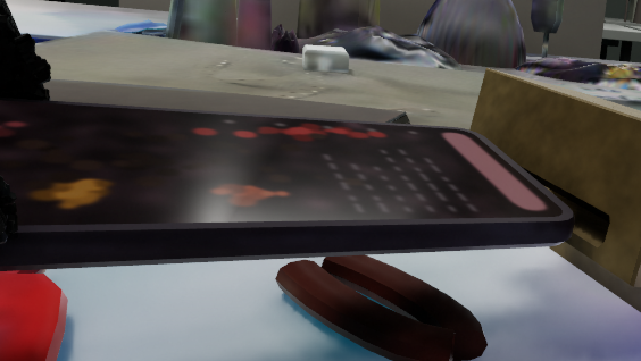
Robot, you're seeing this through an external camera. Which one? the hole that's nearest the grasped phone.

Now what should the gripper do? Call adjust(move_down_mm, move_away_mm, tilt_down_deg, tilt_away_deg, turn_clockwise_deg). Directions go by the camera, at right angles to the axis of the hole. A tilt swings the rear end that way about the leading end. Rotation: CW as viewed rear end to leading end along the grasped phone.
adjust(3.2, -1.7, -7, -1, -7)
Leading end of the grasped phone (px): (522, 179)
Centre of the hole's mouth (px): (535, 191)
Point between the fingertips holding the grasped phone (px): (8, 173)
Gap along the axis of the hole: 4 mm
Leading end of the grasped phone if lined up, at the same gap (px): (523, 189)
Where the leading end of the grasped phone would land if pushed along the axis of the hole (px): (533, 180)
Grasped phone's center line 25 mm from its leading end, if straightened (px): (454, 168)
